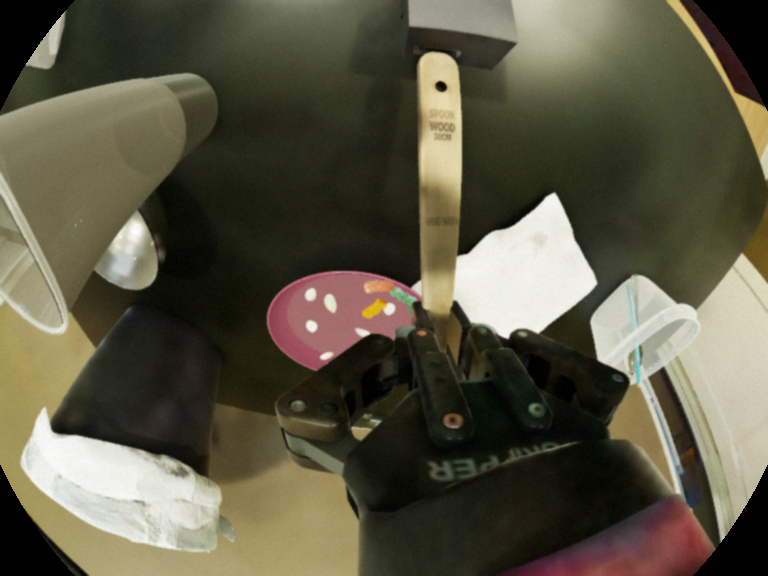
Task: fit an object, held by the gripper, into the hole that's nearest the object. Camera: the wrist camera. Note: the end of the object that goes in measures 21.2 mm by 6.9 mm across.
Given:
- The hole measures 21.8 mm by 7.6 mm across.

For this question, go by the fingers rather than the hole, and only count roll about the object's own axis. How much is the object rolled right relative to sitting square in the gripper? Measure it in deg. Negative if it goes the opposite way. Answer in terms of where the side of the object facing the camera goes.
8

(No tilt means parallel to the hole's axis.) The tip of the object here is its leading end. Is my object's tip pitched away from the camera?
No.

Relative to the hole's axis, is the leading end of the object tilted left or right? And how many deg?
Left, 1 degree

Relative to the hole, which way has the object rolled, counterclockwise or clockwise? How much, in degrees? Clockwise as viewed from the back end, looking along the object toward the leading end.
Clockwise, 8 degrees

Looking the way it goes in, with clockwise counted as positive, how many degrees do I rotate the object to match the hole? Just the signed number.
-8

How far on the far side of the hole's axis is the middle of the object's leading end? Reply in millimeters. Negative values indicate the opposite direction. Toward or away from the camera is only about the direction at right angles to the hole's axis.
-0.1

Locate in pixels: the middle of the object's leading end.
[436, 53]

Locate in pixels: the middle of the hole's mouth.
[437, 52]

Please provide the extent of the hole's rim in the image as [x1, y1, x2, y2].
[414, 46, 459, 57]

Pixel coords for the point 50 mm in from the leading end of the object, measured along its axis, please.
[440, 143]

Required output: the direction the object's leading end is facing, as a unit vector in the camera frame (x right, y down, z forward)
[-0.02, -0.94, -0.34]

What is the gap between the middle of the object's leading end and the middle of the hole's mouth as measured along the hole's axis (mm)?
1.2 mm

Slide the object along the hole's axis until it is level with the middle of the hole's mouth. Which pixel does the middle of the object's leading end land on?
[436, 52]

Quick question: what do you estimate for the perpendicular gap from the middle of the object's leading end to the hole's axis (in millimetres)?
0.2 mm

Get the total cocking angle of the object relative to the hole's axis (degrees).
4 degrees
